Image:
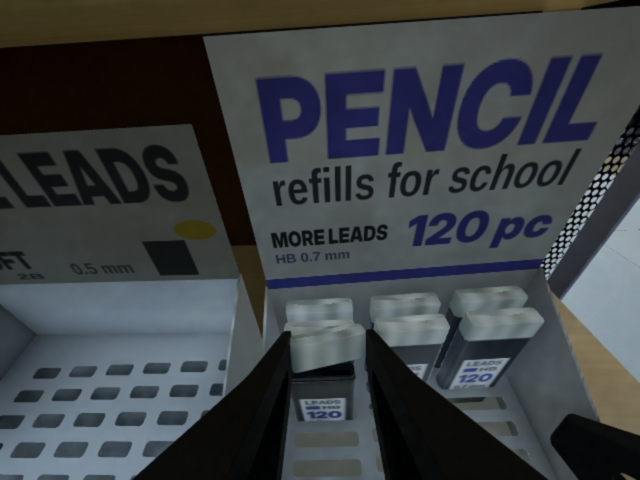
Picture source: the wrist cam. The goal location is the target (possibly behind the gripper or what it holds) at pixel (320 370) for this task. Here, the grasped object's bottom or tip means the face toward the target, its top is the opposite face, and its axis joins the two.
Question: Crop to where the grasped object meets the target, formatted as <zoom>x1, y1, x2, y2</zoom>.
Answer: <zoom>250, 290, 390, 430</zoom>
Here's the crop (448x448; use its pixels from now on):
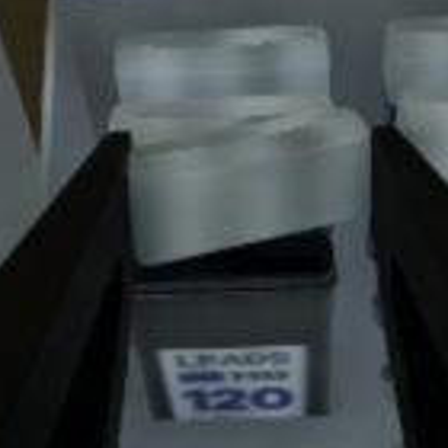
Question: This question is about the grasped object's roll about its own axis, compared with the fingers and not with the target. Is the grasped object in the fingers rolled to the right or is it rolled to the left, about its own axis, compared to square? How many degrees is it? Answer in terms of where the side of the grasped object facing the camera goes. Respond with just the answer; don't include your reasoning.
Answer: Right, 16°
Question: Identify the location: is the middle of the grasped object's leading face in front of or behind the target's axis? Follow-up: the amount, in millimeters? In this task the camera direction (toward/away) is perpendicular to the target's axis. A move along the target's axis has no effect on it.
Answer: In front, 1.8 mm
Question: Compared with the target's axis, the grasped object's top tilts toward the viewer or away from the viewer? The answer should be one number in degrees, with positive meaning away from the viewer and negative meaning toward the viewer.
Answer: +23
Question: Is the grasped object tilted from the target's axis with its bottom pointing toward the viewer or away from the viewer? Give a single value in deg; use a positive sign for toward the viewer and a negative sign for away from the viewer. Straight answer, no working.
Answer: +23
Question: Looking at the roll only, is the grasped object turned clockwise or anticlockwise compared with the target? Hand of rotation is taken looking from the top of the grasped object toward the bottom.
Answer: Anticlockwise
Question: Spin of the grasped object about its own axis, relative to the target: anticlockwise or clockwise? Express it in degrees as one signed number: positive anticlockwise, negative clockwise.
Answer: +16
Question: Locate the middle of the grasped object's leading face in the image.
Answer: (253, 221)
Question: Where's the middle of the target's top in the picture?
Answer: (224, 256)
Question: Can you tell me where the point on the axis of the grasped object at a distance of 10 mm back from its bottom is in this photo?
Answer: (250, 154)
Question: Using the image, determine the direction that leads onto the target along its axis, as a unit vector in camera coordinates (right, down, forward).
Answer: [0.05, 0.81, 0.59]
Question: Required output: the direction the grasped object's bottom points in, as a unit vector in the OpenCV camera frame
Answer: [0.04, 0.97, 0.22]
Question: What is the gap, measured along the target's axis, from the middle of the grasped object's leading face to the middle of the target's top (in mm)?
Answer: 12.2 mm
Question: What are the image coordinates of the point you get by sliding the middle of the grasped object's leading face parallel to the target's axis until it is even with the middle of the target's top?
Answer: (255, 266)
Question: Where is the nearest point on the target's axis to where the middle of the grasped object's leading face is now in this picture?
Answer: (220, 211)
